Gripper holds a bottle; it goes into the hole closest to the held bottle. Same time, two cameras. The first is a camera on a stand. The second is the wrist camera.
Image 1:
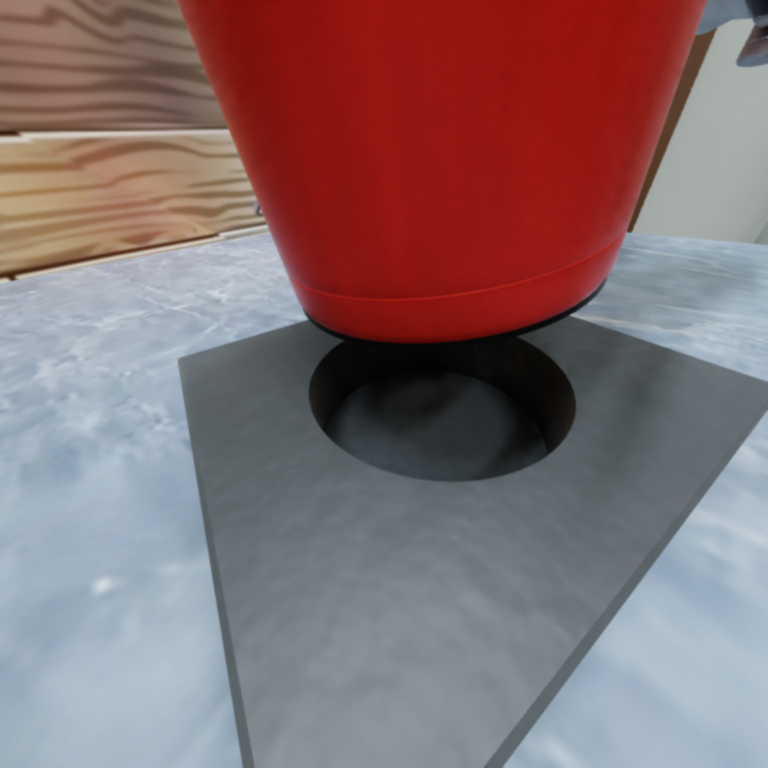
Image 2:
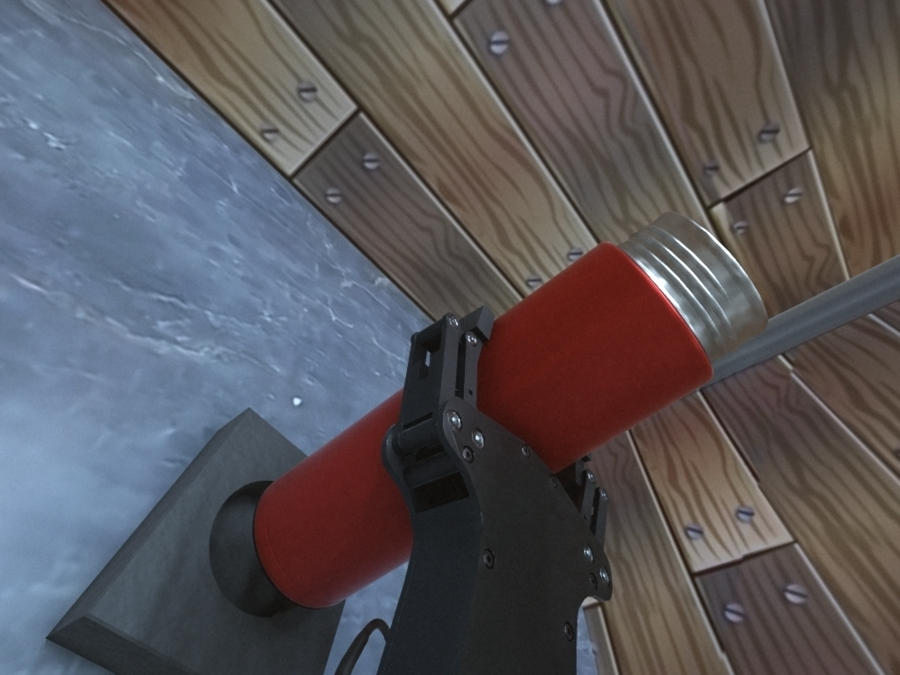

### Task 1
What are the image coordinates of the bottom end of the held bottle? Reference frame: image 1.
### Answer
(438, 267)

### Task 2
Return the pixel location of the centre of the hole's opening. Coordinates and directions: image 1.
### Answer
(434, 373)

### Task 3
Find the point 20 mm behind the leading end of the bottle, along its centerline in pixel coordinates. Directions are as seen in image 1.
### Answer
(433, 162)

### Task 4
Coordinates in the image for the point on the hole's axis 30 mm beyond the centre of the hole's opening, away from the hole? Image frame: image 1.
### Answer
(441, 255)

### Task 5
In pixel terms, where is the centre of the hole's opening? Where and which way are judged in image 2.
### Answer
(272, 543)

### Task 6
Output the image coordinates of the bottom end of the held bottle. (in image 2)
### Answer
(308, 538)

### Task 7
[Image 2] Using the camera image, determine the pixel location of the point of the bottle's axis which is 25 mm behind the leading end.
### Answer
(344, 514)

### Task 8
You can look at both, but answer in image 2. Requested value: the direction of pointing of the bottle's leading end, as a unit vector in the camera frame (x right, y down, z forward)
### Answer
[-0.78, 0.58, 0.24]

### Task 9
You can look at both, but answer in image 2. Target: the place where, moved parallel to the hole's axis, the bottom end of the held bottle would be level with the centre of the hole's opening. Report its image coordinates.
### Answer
(276, 554)

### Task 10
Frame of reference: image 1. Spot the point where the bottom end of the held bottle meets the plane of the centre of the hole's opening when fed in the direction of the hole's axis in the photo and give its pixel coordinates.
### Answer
(433, 360)

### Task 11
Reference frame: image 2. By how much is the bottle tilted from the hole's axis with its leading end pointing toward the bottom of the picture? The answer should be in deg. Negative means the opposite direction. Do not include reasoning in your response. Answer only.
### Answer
5.2

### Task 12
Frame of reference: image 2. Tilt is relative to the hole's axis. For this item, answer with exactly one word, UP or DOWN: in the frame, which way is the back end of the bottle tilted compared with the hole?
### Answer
UP

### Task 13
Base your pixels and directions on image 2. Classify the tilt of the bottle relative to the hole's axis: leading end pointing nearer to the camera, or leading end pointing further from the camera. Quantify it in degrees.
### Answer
7.0 degrees nearer

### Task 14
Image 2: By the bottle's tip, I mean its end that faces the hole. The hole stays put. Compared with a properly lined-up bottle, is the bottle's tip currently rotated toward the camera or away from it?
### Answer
The tip is rotated 7.0° toward the camera.
